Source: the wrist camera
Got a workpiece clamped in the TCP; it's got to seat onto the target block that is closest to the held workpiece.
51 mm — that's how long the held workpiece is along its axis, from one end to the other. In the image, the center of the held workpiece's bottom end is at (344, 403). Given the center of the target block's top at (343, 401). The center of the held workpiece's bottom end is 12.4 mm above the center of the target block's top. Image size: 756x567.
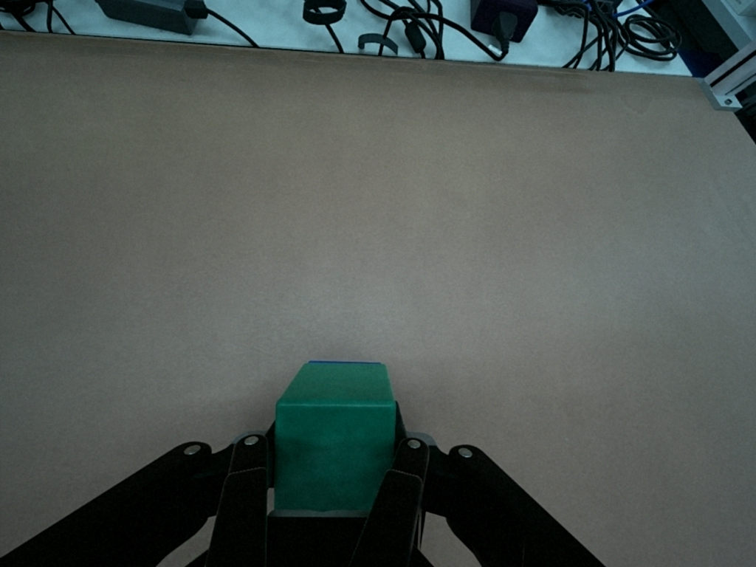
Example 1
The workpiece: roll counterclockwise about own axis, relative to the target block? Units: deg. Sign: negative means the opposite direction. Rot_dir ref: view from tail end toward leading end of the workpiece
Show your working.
Across its leading end, its midline runs from (302, 403) to (385, 403)
Matched to the target block, that would run from (302, 402) to (385, 405)
So it's rolled about 2° counterclockwise
So: 2

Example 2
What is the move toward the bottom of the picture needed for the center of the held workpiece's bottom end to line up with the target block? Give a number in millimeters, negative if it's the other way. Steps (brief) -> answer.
Leading end at (344, 403), target block at (343, 401)
Gap along the axis ≈ 12.4 mm
Pushed straight on, it lands at (343, 401)
Its miss has a component of 0.2 px toward the bottom of the picture
Scale that way ≈ 1.7 px/mm
Offset = 0.2 / 1.7 = 0.1 mm
So: -0.1

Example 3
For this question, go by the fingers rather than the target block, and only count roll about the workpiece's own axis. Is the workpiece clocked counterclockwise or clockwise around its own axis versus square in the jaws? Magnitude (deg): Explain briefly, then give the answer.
Across its leading end, its midline runs from (302, 403) to (385, 403)
Square in the fingers, that would run from (302, 402) to (385, 404)
So it's rolled about 1° counterclockwise
So: 1 degree counterclockwise

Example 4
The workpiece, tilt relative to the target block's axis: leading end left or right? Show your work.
Leading end at (344, 403)
50 mm back along its center line: (334, 461)
If it were straight, that would be at (349, 417)
The difference has a component of 13.1 px left
At about 2.43 px/mm, that's 13.1 / 2.43 = 5.4 mm
Its tail end leans asin(5.4 / 50) = 6° that way, so its leading end points right
So: right

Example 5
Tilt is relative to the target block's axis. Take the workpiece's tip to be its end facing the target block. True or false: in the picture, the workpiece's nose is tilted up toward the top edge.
True

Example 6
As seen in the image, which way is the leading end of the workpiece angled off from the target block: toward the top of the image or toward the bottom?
top
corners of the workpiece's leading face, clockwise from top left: (303, 362), (386, 363), (384, 444), (301, 444)
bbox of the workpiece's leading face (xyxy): [301, 362, 386, 444]
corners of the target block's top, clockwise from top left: (307, 360), (382, 362), (381, 443), (299, 444)
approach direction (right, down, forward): [-0.16, 0.30, 0.94]
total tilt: 20 degrees
